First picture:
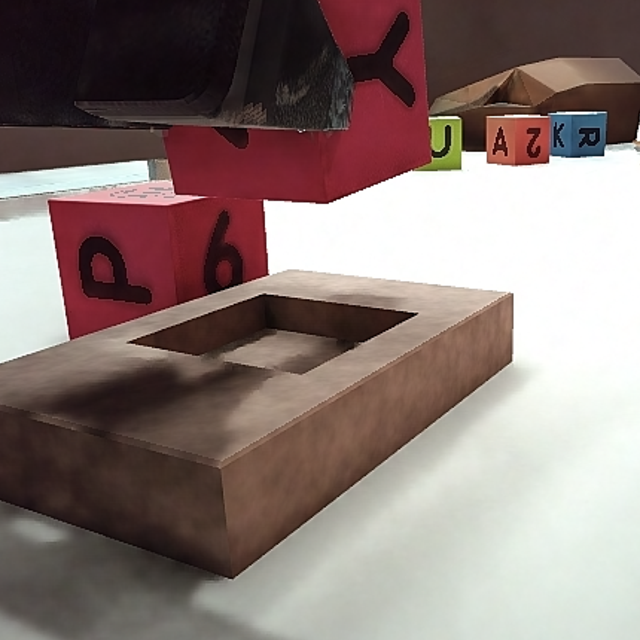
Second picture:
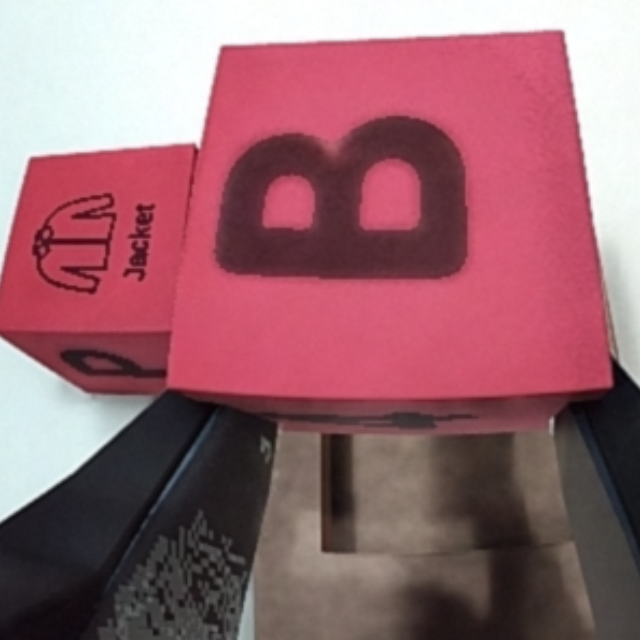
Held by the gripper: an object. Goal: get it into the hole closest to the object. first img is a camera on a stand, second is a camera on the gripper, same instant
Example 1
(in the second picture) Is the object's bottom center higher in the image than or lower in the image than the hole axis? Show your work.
Bottom at [418, 304], hole at [443, 434]
Gap along the axis ≈ 37.4 mm
Pushed straight in, it lands at [432, 360]
Its miss has a component of 74.1 px up in the image
Scale that way ≈ 4.03 px/mm
Offset = 74.1 / 4.03 = 18.4 mm
Answer: higher
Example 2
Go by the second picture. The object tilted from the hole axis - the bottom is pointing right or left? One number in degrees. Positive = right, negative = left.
0
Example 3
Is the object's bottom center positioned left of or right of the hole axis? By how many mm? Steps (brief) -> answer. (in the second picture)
Bottom at [418, 304], hole at [443, 434]
Gap along the axis ≈ 37.4 mm
Pushed straight in, it lands at [432, 360]
Its miss has a component of 11.5 px left
Scale that way ≈ 4.36 px/mm
Offset = 11.5 / 4.36 = 2.6 mm
Answer: 2.6 mm left
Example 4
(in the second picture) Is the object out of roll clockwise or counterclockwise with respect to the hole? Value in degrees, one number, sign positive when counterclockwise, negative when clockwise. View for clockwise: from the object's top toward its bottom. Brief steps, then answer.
Across its bottom, its midline runs from [287, 304] to [554, 297]
Matched to the hole, that would run from [287, 309] to [553, 293]
So it's rolled about 2° clockwise
Answer: -2
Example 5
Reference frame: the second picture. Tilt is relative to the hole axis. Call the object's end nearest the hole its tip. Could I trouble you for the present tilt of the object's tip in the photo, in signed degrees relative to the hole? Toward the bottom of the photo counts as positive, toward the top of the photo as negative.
-6°
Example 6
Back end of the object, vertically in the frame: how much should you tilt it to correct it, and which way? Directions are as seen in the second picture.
6°, up
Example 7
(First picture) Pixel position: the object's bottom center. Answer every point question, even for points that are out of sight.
[307, 178]
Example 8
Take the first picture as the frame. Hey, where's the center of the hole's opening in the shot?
[279, 327]
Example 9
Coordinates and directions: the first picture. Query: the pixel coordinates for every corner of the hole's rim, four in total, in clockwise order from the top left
[124, 342], [263, 293], [420, 313], [301, 374]
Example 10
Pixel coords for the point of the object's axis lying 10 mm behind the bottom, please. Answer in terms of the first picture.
[302, 141]
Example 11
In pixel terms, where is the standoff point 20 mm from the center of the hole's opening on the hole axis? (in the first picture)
[273, 254]
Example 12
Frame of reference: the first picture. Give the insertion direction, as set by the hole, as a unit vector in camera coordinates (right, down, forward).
[0.02, 0.95, 0.31]
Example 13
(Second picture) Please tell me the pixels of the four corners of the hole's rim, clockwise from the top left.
[322, 329], [552, 315], [582, 539], [321, 553]
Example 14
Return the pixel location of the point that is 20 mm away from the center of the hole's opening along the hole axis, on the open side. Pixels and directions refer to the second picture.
[437, 417]
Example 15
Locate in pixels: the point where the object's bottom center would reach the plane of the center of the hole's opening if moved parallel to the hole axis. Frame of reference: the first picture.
[315, 310]
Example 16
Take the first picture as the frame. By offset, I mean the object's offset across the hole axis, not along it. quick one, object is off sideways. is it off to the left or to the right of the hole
to the right
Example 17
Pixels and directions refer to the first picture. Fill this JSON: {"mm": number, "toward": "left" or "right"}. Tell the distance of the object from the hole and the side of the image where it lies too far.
{"mm": 10.3, "toward": "right"}
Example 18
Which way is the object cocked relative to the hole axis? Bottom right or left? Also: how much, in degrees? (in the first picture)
4 degrees right
